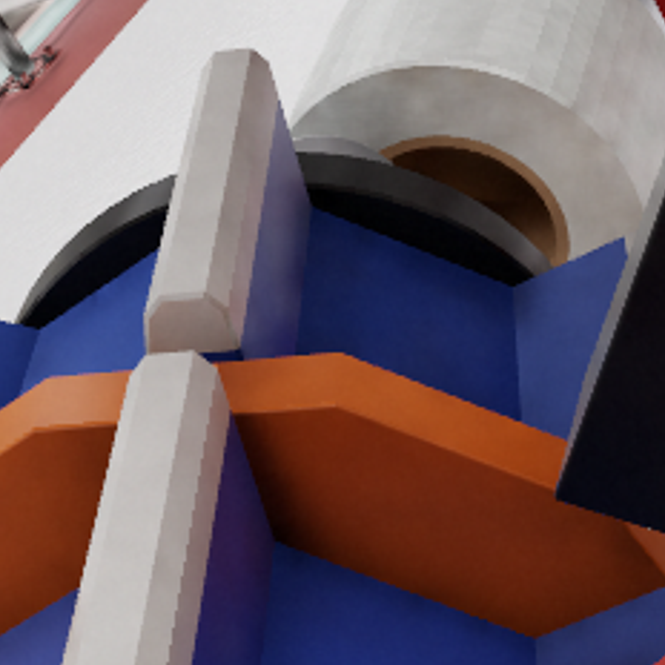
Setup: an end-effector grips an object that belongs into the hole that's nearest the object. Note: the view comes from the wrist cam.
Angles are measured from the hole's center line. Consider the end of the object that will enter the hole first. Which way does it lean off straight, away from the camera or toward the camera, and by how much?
Away from the camera, 12°
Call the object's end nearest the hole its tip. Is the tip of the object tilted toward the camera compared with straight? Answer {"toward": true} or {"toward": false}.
{"toward": false}
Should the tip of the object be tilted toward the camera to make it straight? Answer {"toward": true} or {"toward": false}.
{"toward": true}
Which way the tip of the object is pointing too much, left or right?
It points too much to the left.
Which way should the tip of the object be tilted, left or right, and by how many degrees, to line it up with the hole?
Right, 8 degrees
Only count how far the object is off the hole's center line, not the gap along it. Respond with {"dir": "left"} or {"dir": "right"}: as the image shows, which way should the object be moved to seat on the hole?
{"dir": "right"}
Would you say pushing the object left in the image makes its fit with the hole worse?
Yes
